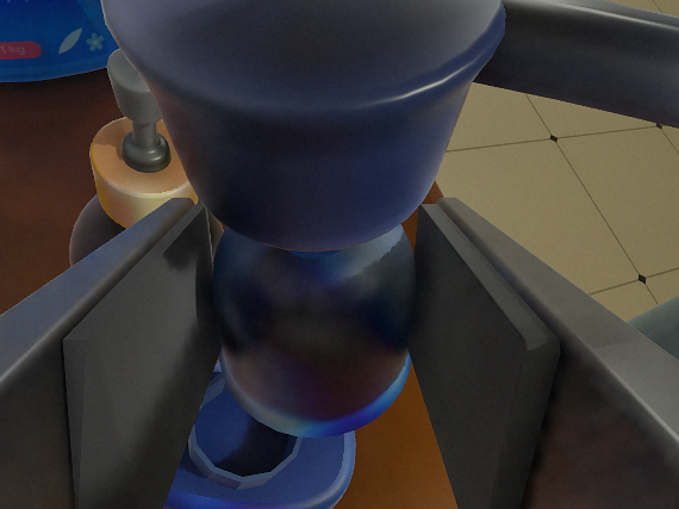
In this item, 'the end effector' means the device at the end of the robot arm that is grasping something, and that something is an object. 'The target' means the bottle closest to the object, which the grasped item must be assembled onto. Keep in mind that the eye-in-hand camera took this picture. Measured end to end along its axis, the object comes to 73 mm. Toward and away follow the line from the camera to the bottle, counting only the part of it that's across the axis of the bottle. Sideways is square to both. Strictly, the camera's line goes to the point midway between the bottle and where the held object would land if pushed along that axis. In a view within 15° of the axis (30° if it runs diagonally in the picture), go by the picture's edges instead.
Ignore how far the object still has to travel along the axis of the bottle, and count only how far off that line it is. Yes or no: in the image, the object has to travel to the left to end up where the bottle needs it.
Yes
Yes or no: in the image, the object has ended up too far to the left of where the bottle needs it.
No
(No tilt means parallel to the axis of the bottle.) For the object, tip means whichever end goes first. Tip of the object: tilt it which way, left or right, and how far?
14.3° to the left
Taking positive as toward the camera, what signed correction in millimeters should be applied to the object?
+11.5 mm
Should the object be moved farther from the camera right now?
No
